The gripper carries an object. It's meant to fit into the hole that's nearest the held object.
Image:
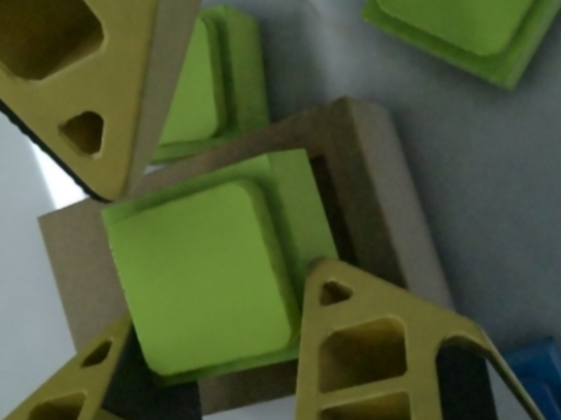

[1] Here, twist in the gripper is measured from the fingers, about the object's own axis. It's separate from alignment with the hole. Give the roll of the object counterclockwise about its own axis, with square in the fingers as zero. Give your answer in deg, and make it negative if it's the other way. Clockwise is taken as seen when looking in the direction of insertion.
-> -1
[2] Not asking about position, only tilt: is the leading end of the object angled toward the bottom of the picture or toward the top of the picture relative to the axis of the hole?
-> Up
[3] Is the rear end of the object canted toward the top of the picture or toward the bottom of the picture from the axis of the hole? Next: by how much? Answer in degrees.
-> Down, 4°
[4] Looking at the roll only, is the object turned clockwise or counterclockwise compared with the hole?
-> Clockwise
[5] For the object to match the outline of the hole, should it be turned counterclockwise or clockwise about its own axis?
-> Counterclockwise
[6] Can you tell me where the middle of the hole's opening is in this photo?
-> [270, 252]
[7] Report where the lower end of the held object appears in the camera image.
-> [251, 257]
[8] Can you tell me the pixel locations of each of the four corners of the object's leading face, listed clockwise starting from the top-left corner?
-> [153, 199], [305, 148], [358, 321], [202, 357]
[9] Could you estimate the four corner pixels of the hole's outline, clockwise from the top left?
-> [176, 199], [321, 145], [374, 311], [223, 351]
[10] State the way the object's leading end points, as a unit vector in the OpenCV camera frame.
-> [0.40, -0.13, 0.91]
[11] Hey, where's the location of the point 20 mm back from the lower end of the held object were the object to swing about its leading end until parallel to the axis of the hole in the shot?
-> [202, 270]
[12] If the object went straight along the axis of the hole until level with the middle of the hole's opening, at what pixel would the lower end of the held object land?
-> [271, 252]
